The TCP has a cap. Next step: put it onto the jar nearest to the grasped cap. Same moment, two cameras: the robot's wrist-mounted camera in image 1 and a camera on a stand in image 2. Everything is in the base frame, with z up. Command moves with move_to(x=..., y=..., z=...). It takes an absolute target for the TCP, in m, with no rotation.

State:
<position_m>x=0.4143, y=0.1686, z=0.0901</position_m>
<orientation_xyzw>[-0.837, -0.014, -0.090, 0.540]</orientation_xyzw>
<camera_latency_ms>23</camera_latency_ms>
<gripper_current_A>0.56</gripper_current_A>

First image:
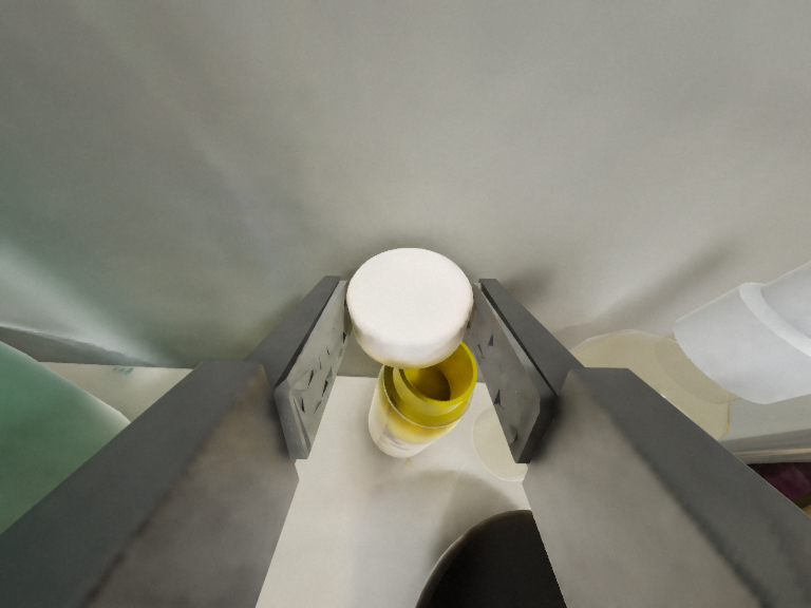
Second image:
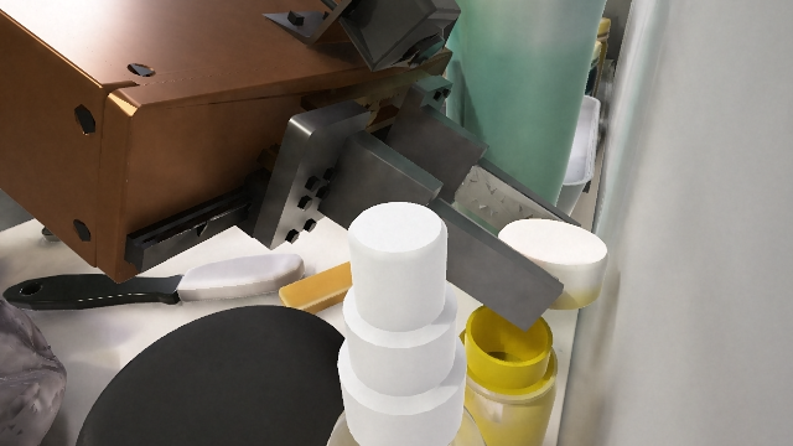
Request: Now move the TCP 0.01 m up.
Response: move_to(x=0.4143, y=0.1686, z=0.1001)
